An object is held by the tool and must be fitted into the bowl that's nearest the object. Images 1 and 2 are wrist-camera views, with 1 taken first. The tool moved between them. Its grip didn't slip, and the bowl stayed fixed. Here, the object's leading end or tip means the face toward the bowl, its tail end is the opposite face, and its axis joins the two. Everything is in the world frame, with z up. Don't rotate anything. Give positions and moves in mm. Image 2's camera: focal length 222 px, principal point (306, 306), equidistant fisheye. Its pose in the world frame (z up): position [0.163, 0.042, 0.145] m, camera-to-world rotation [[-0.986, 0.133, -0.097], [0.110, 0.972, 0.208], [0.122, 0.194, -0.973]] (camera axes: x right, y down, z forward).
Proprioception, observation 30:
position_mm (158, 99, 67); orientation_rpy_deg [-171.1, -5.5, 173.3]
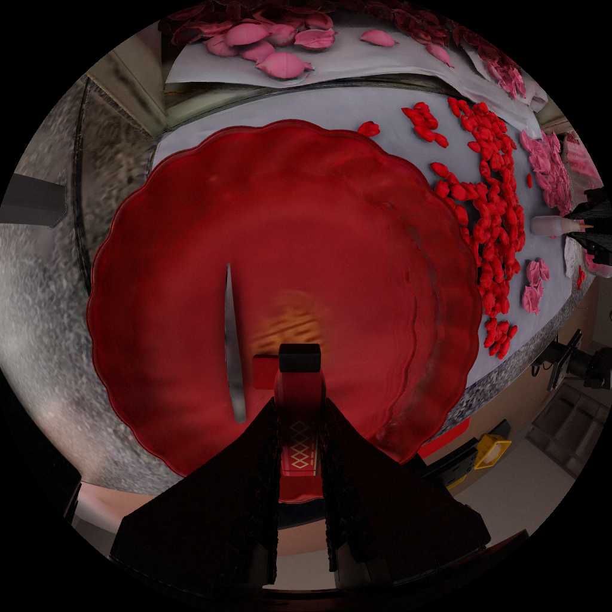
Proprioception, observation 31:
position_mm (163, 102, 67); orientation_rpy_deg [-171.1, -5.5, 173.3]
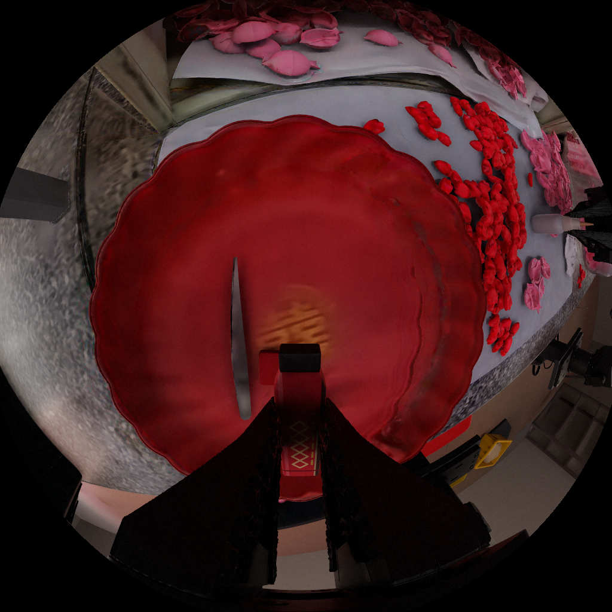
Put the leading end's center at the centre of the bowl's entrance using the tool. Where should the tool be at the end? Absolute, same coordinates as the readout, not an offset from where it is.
(158, 90, 45)
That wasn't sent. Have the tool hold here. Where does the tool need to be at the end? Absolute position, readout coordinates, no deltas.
(163, 102, 67)
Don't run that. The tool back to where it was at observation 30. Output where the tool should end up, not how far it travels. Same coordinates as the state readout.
(158, 99, 67)
